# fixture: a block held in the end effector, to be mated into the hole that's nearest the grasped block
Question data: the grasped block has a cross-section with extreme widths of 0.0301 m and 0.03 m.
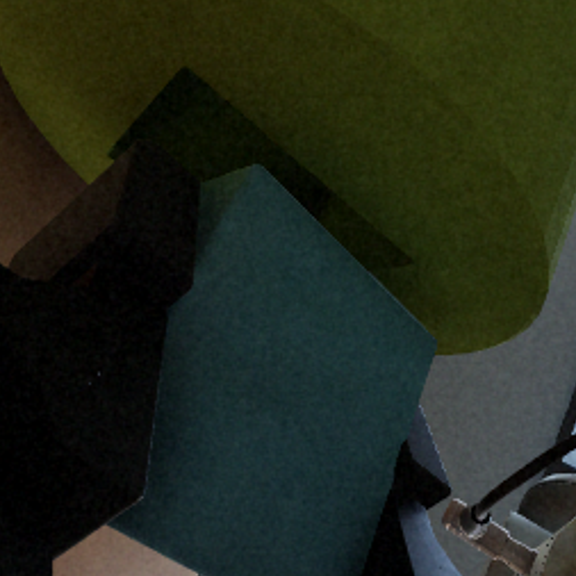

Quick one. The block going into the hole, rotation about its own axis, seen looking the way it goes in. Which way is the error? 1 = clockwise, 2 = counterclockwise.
1
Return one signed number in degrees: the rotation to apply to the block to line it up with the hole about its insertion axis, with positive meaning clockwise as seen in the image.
-9
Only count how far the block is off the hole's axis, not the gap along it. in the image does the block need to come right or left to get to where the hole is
left
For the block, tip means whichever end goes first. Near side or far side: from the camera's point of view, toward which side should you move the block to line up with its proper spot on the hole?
Near side
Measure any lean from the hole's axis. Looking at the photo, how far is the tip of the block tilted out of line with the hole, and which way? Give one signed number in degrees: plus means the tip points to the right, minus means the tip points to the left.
-2°
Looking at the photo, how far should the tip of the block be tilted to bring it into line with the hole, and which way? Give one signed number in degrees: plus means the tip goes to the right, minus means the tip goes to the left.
2°
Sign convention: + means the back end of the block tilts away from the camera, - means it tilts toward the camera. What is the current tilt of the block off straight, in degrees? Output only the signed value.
-5
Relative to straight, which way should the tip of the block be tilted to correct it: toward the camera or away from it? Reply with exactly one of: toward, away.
toward
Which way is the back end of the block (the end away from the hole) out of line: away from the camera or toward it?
Toward it
